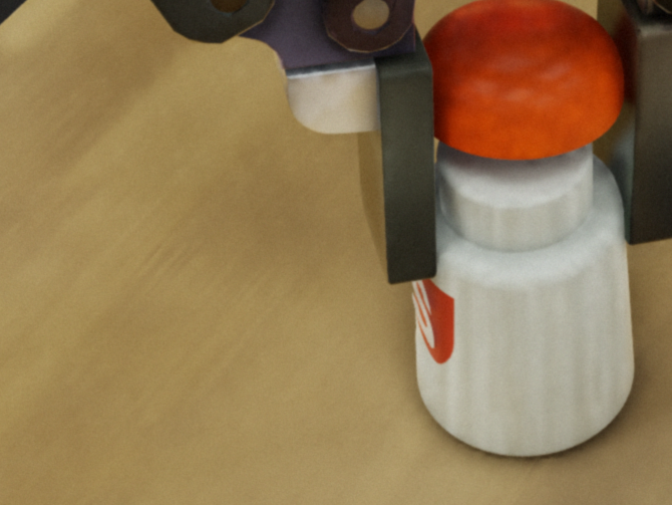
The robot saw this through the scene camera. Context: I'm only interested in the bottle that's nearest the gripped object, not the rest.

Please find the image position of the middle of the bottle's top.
[513, 147]

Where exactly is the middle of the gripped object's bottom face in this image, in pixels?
[517, 99]

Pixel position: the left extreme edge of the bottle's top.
[434, 151]

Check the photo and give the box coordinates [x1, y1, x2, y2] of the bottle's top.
[436, 93, 591, 204]

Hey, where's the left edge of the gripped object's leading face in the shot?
[410, 101]

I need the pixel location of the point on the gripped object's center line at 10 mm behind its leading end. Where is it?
[517, 38]

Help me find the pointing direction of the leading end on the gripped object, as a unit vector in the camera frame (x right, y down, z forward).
[0.01, 0.74, 0.67]

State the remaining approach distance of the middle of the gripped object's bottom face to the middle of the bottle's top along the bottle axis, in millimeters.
4.6 mm

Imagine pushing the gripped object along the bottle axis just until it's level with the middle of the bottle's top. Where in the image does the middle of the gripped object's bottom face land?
[518, 123]

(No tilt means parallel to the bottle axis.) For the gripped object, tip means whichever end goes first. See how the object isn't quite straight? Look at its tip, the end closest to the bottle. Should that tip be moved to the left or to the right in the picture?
Right

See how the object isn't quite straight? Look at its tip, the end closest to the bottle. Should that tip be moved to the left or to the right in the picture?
Right

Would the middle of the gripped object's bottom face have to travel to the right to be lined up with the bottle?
no

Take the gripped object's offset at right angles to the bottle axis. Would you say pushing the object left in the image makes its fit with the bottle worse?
No

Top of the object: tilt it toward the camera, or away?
Toward

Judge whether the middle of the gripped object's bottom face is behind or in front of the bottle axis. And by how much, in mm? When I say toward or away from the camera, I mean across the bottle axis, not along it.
behind, 4.8 mm
